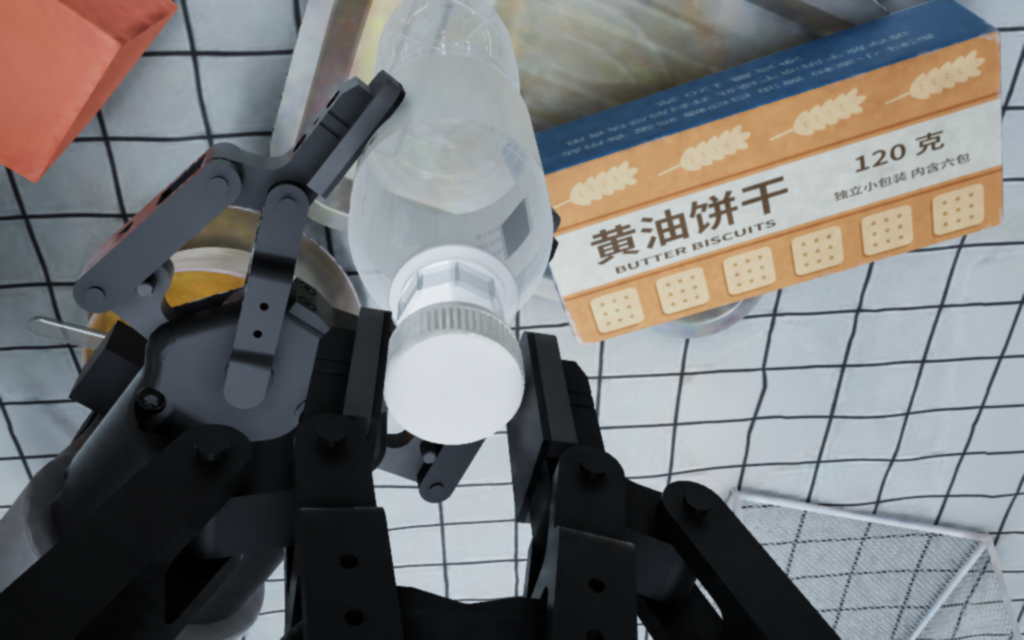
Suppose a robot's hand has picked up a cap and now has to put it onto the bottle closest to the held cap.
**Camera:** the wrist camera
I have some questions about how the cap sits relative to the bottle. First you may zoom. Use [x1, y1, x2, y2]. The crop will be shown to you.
[350, 210, 590, 450]
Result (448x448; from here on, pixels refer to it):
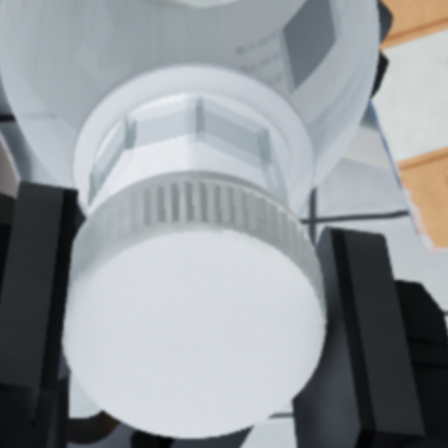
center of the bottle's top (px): (189, 219)
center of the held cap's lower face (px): (192, 278)
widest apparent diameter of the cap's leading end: 253 px
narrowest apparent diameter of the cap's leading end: 211 px
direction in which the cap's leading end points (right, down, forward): [-0.09, -0.51, 0.86]
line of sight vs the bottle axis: 34 degrees
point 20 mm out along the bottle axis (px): (192, 321)
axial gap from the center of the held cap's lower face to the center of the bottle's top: 9.9 mm
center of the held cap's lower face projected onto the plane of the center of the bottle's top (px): (190, 229)
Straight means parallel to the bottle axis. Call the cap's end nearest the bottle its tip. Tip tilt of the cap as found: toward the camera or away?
As found, the tip is tilted 4° away from the camera.
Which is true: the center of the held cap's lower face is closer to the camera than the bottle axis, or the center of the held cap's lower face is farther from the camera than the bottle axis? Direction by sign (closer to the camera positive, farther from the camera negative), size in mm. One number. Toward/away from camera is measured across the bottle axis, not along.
-1.5
